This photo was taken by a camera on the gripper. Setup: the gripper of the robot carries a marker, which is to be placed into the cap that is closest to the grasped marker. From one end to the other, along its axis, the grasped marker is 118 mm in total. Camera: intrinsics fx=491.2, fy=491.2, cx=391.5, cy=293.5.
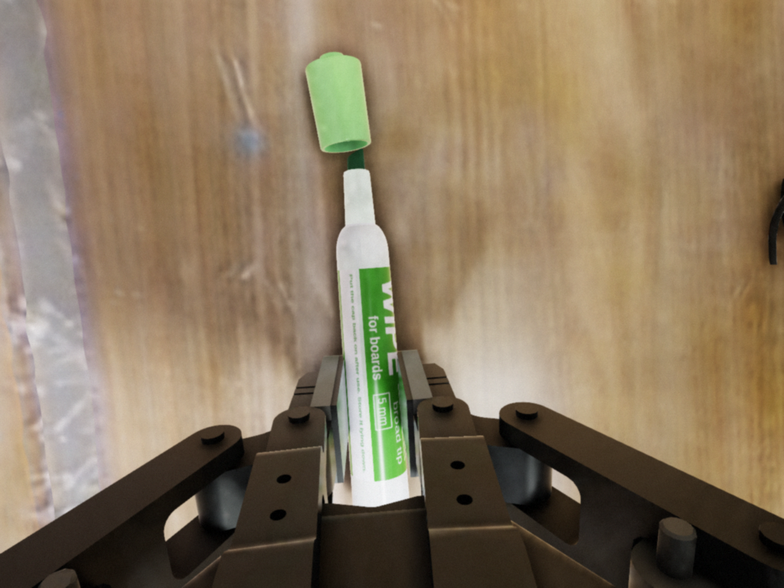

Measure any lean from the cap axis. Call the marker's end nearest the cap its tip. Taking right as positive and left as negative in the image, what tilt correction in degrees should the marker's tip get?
-5°
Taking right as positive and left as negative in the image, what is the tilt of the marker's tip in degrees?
5°
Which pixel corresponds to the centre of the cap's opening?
(346, 146)
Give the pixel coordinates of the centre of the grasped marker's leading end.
(357, 149)
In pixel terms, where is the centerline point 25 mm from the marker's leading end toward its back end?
(363, 231)
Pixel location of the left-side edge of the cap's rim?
(324, 149)
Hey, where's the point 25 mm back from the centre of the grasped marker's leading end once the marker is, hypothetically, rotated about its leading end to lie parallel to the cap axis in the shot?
(371, 230)
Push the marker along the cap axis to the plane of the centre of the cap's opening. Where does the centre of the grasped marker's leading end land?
(356, 143)
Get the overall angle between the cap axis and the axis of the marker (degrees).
5
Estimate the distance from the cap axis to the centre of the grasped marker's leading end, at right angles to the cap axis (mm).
3.8
